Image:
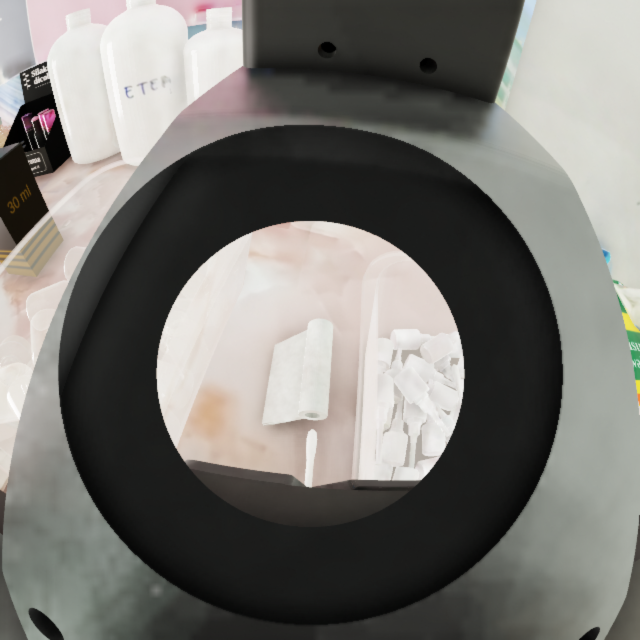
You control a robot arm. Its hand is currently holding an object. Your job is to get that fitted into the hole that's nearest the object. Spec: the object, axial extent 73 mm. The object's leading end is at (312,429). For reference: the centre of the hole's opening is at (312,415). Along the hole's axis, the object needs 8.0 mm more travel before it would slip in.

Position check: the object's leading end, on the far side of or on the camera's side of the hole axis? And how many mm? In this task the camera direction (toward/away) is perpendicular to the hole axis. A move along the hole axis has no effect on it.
camera's side, 5 mm
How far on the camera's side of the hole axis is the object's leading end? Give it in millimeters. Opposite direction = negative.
5
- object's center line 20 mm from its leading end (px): (308,477)
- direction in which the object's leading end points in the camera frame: [0.07, -0.80, 0.59]
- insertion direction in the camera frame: [0.07, -0.80, 0.59]
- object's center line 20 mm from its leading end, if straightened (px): (308,477)
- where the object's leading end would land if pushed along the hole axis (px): (314,411)
